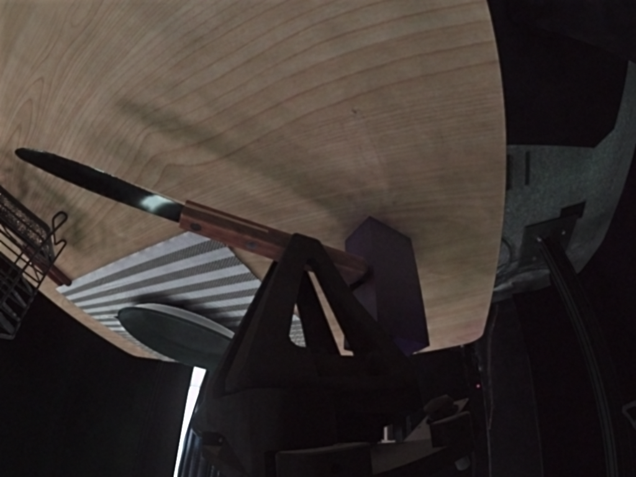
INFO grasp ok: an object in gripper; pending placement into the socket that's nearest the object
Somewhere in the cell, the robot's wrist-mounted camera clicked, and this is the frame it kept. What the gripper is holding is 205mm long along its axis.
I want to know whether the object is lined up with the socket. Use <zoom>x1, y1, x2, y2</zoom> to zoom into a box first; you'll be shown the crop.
<zoom>310, 220, 410, 320</zoom>
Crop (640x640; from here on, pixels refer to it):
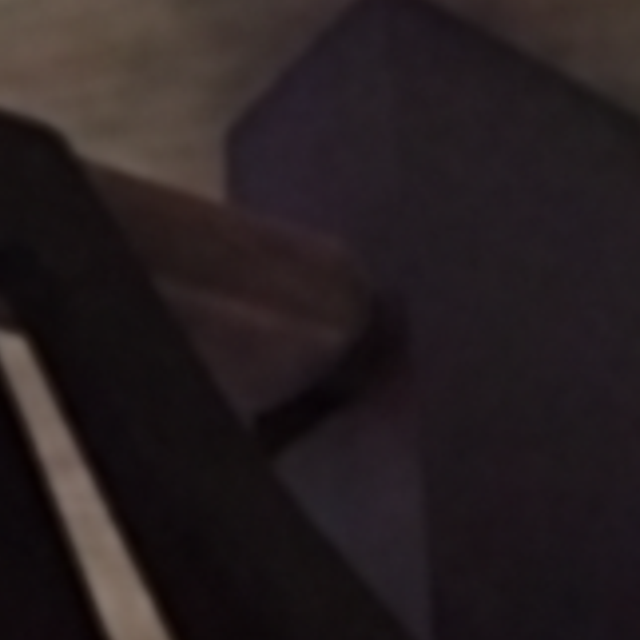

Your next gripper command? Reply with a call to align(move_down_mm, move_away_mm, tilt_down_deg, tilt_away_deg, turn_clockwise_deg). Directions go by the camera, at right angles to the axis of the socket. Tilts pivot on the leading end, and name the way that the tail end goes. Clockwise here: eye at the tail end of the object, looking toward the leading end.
align(4.1, 3.4, -5, 4, 0)

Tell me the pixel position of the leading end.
x=329, y=336

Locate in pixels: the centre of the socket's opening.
x=309, y=378

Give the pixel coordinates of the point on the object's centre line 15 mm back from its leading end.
x=186, y=290

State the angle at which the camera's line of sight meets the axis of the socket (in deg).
60 deg

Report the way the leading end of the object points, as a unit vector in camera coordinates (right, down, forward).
[0.87, 0.31, 0.39]

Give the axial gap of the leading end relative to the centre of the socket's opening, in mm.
1.8 mm

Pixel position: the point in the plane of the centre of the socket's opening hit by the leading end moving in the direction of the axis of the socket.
x=344, y=343

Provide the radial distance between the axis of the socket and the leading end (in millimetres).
5.3 mm
